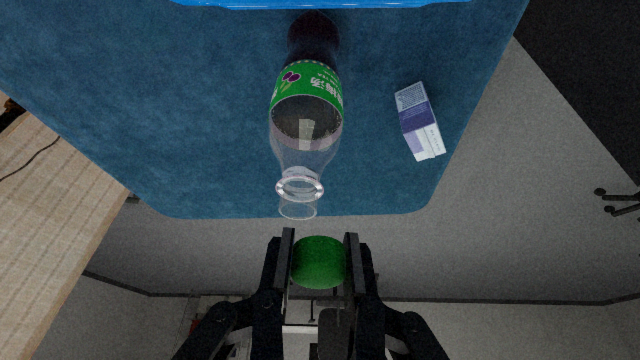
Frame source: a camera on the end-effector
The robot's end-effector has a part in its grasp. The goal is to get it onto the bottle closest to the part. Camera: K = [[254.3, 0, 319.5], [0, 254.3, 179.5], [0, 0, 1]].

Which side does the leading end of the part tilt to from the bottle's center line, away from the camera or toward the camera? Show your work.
If it were straight, the part would be seen about 70° from end-on
It's seen about 59° from end-on
Its back end leans 70 - 59 = 11° toward the camera, so its leading end points away from the camera
Answer: away
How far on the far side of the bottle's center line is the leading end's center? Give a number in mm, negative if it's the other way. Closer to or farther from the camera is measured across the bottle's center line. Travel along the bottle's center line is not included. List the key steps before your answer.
Leading end at (318, 250), bottle at (297, 211)
Gap along the axis ≈ 25.8 mm
Pushed straight on, it lands at (320, 210)
Its miss has a component of 2.3 px toward the camera
Scale that way ≈ 0.74 px/mm
Offset = 2.3 / 0.74 = 3.1 mm
Answer: -3.1
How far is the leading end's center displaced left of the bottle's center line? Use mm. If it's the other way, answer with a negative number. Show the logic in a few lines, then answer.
Leading end at (318, 250), bottle at (297, 211)
Gap along the axis ≈ 25.8 mm
Pushed straight on, it lands at (320, 210)
Its miss has a component of 22.6 px right
Scale that way ≈ 1.55 px/mm
Offset = 22.6 / 1.55 = 14.6 mm
Answer: -14.6
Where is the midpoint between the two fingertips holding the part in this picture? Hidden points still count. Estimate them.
(319, 247)
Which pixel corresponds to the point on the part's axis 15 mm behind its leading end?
(318, 275)
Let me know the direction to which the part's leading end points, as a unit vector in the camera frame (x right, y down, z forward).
[0.02, -0.69, 0.72]
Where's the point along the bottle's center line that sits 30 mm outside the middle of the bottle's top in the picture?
(293, 257)
